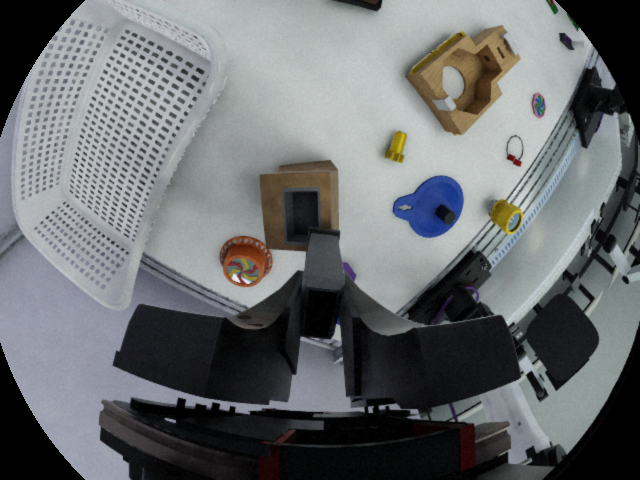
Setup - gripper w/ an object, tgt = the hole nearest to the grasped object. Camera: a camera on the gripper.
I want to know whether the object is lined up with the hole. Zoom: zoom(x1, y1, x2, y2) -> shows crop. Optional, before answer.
zoom(200, 180, 410, 390)
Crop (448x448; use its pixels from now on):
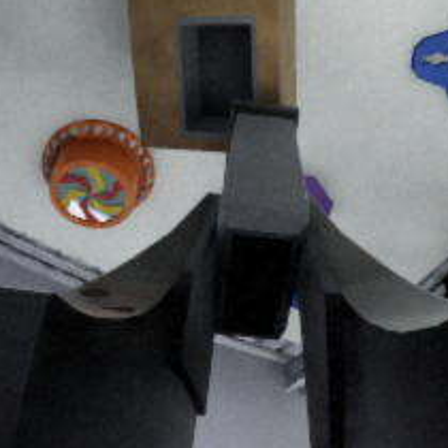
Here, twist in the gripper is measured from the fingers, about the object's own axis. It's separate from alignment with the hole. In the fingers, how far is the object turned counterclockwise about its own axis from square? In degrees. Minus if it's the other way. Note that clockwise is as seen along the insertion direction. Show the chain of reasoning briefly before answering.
Across its leading end, its midline runs from (227, 149) to (291, 156)
Square in the fingers, that would run from (227, 152) to (291, 153)
So it's rolled about 7° clockwise
=> -7
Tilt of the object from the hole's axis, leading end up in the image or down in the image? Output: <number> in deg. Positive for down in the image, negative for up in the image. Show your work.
Leading end at (259, 153)
50 mm back along its center line: (257, 213)
If it were straight, that would be at (224, 214)
The difference has a component of 2.8 px up in the image
At about 2.84 px/mm, that's 2.8 / 2.84 = 1.0 mm
Its back end leans asin(1.0 / 50) = 1° that way, so its leading end points down in the image
=> 1
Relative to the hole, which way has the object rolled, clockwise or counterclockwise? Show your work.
Across its leading end, its midline runs from (227, 149) to (291, 156)
Matched to the hole, that would run from (227, 153) to (291, 152)
So it's rolled about 8° clockwise
=> clockwise
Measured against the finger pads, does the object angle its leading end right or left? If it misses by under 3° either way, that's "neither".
neither
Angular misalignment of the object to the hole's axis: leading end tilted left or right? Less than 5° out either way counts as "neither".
left
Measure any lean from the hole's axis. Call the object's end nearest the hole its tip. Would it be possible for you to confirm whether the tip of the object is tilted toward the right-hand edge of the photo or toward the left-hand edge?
It is tilted toward the left-hand edge.
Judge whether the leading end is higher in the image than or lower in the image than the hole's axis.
lower
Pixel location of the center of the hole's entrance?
(216, 79)
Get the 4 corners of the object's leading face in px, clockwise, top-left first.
(233, 99), (299, 107), (283, 202), (222, 195)
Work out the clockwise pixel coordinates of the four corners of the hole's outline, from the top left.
(179, 24), (250, 24), (253, 134), (186, 130)
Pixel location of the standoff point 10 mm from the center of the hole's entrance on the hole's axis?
(209, 86)
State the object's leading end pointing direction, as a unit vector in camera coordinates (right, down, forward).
[0.02, -0.32, 0.95]
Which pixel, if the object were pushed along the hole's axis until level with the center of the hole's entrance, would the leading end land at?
(265, 142)
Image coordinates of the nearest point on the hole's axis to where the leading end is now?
(207, 87)
